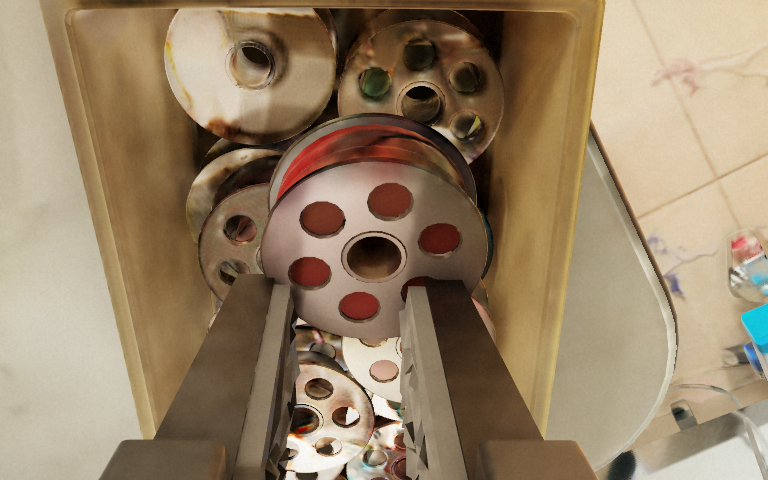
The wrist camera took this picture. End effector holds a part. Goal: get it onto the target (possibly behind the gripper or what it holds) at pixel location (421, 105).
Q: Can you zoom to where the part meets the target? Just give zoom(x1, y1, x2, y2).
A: zoom(180, 0, 620, 440)
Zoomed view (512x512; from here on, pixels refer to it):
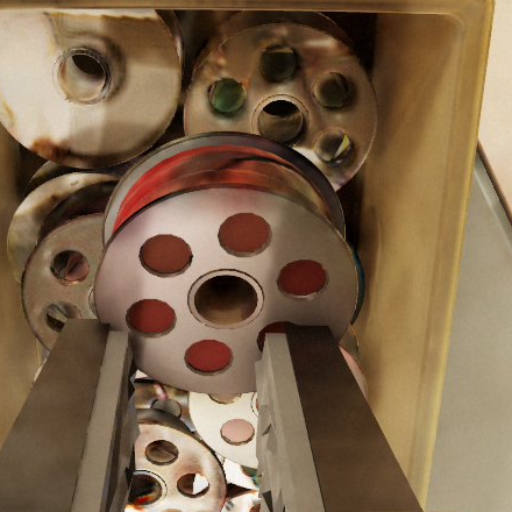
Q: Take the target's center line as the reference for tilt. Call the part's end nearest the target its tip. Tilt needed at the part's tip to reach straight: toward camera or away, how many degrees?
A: Away, 6°
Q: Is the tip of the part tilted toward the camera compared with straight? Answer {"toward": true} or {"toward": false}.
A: {"toward": true}
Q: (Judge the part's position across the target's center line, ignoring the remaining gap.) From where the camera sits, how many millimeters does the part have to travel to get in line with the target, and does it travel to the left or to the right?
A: 7 mm, to the right
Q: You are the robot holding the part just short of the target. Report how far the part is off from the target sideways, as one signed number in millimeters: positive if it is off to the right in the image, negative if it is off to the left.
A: -7 mm
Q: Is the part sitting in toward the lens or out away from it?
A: out
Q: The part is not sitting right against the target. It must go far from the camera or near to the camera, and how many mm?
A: Near to the camera, by 3 mm.
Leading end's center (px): (223, 237)
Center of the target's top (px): (280, 122)
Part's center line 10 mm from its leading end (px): (225, 293)
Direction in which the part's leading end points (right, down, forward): [-0.03, -0.60, 0.80]
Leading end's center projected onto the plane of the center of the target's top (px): (226, 145)
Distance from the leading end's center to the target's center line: 8 mm
